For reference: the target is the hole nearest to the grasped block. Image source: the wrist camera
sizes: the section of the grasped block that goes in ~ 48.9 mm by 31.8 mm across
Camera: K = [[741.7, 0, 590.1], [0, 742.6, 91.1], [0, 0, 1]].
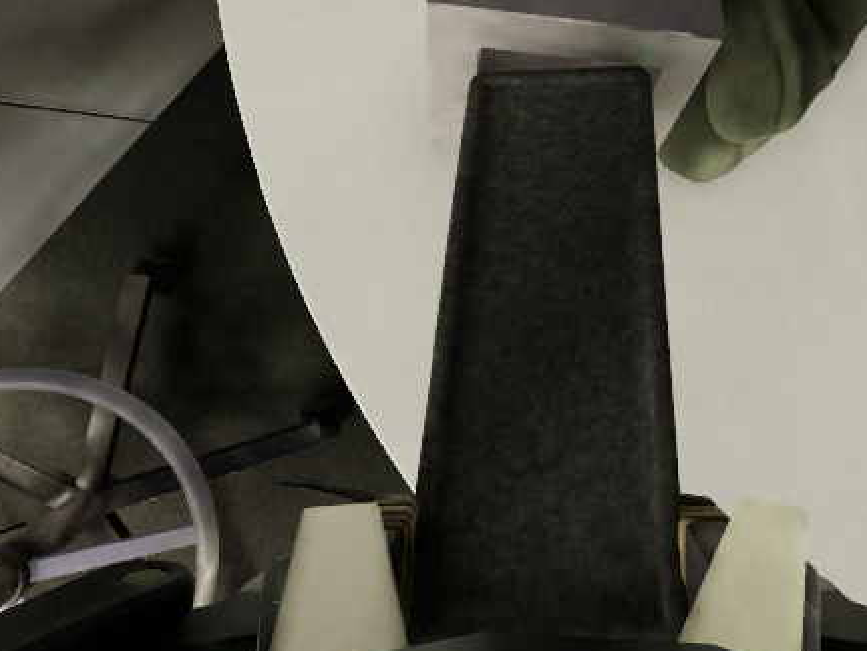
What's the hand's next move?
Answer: Tilt the grasped block's tail end 7.9° further from the camera, pivoting on its leading end. Roll it 13.7° clockwise, as seen from its tail end. Shift the grasped block 3.3 mm further from the camera. Then push it straight in.
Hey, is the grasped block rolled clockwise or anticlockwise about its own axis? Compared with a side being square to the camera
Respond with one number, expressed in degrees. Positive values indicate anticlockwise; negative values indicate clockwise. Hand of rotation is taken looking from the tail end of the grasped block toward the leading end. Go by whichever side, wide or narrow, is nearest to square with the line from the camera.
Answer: 5.6
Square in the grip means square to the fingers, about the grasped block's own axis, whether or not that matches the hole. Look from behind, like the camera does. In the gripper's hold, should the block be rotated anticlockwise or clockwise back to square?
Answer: It should be rotated clockwise by 6.1 degrees.
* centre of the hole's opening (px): (564, 89)
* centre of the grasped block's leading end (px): (565, 102)
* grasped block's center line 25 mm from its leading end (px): (563, 177)
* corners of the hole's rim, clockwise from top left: (479, 46), (665, 67), (636, 125), (472, 110)
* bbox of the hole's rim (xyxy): [472, 46, 665, 125]
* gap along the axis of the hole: 6.0 mm
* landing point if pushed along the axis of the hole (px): (566, 83)
